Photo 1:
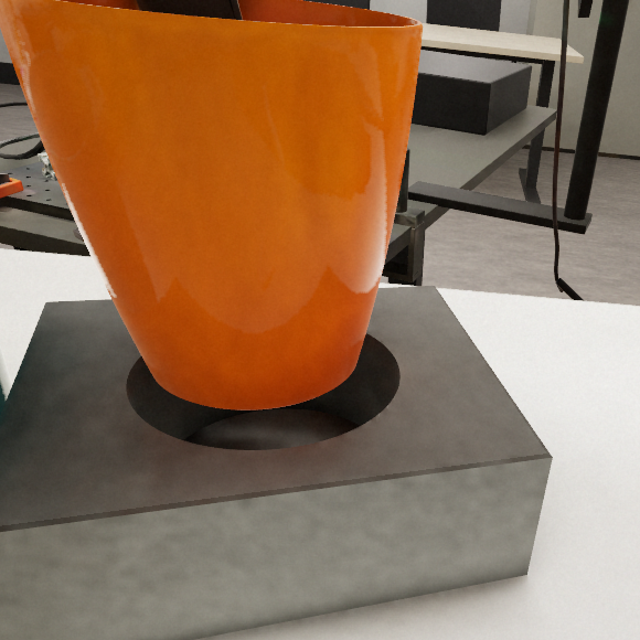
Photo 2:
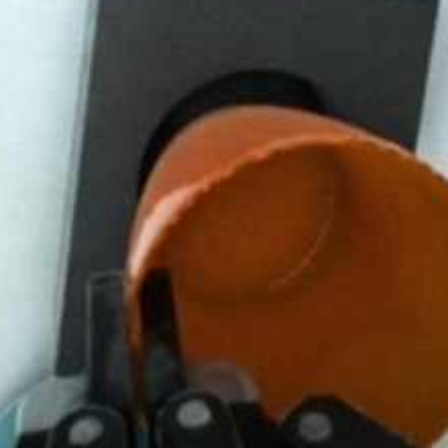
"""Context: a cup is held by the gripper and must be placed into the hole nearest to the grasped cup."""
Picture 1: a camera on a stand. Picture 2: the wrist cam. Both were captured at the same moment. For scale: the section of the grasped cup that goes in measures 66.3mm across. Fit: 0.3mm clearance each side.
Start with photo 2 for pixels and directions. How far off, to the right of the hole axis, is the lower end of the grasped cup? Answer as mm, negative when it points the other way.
-4.8
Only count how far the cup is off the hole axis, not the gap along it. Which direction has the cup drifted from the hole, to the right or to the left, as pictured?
It has drifted to the left.
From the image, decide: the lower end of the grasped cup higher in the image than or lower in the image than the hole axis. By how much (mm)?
lower, 1.8 mm
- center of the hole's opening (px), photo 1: (269, 371)
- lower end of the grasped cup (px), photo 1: (258, 358)
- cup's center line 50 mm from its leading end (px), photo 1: (239, 157)
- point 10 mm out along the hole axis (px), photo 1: (267, 336)
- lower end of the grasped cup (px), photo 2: (239, 194)
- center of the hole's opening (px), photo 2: (255, 184)
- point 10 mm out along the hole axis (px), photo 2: (263, 196)
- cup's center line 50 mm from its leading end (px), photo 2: (285, 267)
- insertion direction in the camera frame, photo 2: [-0.24, -0.14, 0.96]
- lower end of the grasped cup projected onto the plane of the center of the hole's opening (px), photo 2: (238, 192)
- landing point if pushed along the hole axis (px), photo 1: (258, 363)
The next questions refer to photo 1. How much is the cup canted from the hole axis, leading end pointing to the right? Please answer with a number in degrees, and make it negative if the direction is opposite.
0
